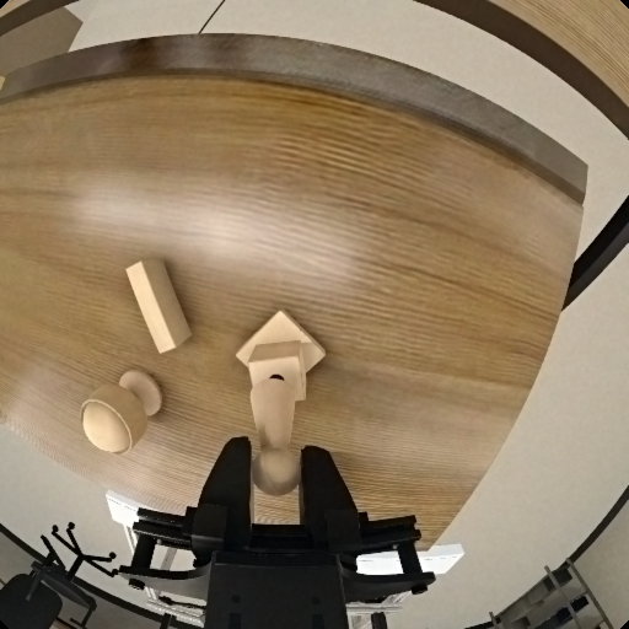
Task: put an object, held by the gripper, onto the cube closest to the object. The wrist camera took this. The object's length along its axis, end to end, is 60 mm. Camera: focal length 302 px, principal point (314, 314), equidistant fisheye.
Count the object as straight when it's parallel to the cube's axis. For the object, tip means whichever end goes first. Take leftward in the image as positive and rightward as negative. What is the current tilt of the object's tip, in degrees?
9°
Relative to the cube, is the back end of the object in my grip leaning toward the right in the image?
Yes
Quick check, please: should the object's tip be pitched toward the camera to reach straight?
No
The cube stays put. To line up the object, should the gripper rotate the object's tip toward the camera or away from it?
Rotate the tip 8° away from the camera.
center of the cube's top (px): (276, 381)
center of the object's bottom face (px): (273, 396)
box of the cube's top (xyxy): [246, 355, 306, 404]
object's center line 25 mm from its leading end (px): (274, 429)
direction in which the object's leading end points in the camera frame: [-0.13, -0.40, 0.91]
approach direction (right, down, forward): [-0.01, -0.24, 0.97]
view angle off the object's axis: 39°
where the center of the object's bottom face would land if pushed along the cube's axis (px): (276, 381)
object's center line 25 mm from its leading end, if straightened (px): (267, 422)
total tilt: 12°
